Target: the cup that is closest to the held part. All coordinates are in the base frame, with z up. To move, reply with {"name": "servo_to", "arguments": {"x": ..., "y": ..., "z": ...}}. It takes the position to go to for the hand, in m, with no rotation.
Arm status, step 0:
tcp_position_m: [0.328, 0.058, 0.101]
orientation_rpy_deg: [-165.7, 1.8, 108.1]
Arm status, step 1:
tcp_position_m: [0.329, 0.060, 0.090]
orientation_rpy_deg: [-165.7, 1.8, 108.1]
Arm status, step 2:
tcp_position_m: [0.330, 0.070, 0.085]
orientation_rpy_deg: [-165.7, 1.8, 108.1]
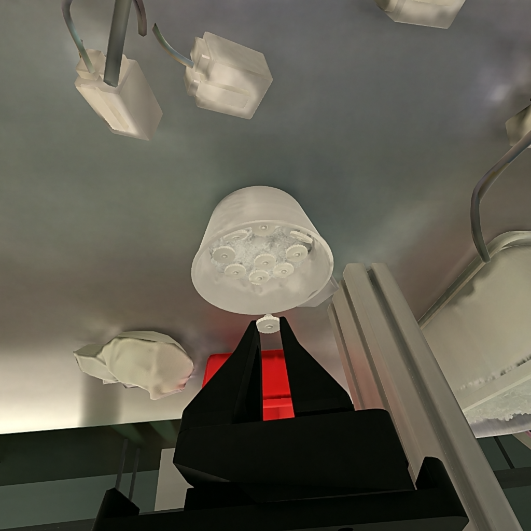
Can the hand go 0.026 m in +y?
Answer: {"name": "servo_to", "arguments": {"x": 0.330, "y": 0.096, "z": 0.085}}
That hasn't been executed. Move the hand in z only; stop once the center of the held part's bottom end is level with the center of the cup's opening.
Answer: {"name": "servo_to", "arguments": {"x": 0.330, "y": 0.070, "z": 0.057}}
